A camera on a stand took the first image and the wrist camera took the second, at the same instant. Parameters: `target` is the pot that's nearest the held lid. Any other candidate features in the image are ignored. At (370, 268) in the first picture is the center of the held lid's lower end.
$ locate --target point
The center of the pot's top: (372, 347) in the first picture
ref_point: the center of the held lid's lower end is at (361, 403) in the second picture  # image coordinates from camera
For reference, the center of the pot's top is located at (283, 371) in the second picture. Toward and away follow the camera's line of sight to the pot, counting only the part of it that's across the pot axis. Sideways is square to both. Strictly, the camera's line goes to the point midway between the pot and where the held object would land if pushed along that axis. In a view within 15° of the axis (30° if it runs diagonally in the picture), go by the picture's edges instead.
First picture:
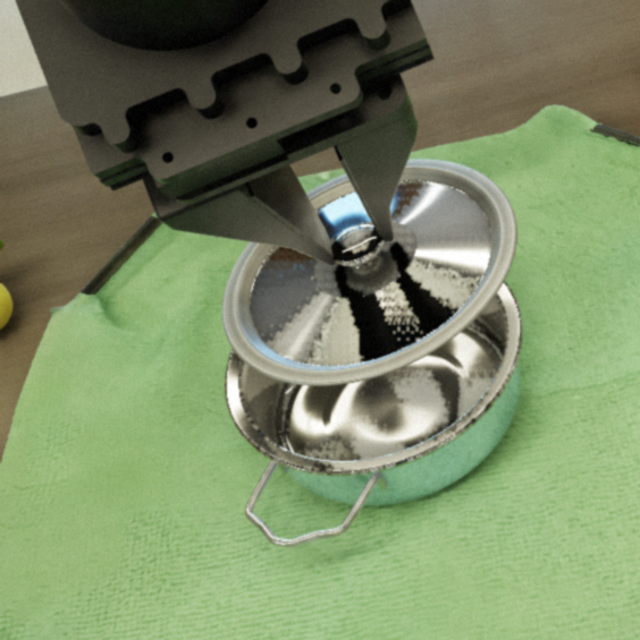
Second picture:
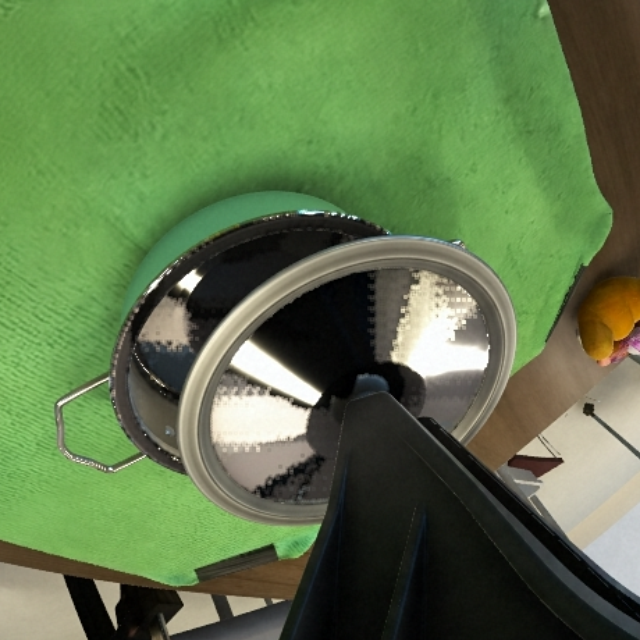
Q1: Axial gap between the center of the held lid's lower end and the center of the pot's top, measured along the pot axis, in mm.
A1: 21.8 mm
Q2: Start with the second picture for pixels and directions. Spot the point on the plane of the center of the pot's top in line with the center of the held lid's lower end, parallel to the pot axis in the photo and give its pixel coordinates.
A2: (329, 352)
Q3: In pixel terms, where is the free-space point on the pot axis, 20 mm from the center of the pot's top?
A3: (308, 420)
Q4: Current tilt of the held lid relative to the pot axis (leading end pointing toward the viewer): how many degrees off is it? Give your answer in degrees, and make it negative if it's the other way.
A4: -5
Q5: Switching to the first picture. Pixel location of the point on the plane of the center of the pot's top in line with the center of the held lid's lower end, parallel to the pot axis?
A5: (389, 314)
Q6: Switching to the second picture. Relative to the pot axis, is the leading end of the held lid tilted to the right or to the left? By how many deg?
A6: 0 degrees
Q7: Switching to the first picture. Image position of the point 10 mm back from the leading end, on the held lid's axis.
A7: (357, 245)
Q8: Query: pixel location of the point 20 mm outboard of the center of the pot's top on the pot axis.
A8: (353, 305)
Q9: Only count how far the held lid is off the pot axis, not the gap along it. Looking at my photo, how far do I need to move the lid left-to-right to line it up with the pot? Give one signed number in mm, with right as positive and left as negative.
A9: -9.4 mm
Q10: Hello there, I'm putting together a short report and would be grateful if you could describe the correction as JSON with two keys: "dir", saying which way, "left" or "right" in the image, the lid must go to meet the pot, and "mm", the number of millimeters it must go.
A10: {"dir": "left", "mm": 9.4}
